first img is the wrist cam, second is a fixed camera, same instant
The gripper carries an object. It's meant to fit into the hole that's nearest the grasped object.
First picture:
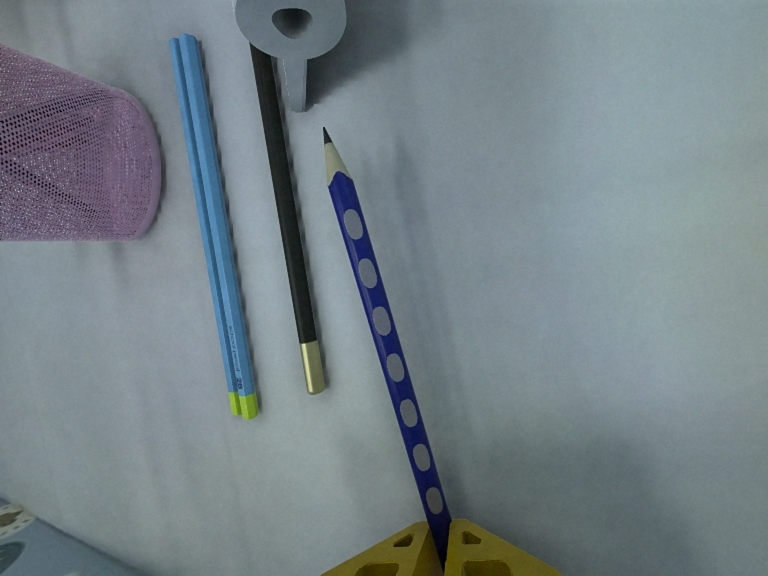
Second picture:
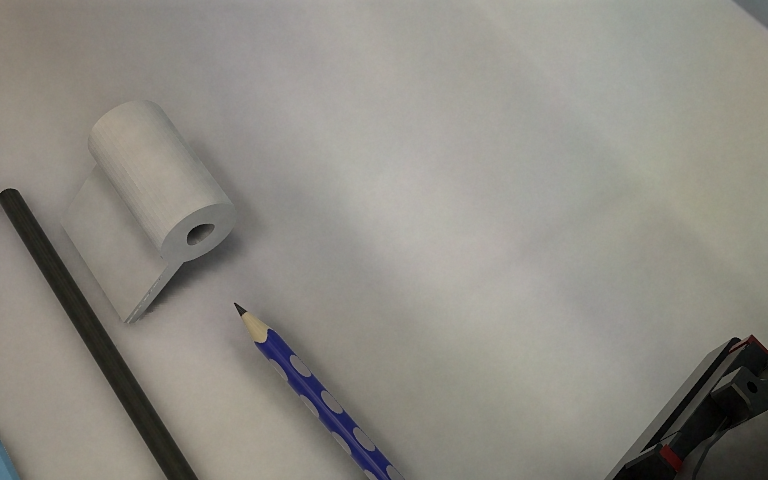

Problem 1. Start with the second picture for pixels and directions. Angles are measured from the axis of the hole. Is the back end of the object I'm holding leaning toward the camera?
No.

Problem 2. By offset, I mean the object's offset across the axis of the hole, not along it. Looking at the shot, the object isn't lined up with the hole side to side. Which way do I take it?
Right

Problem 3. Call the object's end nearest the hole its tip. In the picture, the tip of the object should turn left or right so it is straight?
right

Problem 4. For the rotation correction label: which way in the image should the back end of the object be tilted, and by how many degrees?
Left, 5°

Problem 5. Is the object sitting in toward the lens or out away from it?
out

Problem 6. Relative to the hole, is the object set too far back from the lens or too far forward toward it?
Too far back from the lens, 8 mm.

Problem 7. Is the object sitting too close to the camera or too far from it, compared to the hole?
Too far
